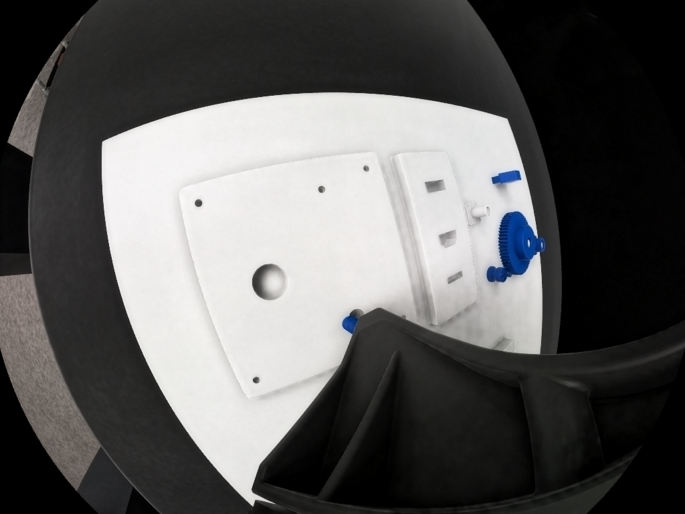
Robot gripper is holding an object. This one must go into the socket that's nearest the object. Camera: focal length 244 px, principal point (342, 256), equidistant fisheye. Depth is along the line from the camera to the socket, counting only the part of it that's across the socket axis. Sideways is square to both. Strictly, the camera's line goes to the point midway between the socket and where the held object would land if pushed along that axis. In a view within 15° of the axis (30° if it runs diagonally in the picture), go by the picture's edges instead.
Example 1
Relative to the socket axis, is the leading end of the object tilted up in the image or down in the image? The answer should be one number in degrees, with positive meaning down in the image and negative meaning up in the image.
-1
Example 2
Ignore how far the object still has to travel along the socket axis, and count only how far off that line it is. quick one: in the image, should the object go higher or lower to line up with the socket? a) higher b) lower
a
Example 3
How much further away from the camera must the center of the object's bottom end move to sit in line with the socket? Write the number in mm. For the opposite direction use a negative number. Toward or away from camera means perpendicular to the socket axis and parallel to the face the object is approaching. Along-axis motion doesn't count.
4
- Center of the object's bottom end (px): (349, 322)
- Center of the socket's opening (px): (356, 317)
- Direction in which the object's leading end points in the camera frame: [-0.39, -0.01, 0.92]
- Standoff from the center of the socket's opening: 3 mm
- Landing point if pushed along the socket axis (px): (347, 321)
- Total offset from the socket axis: 6 mm
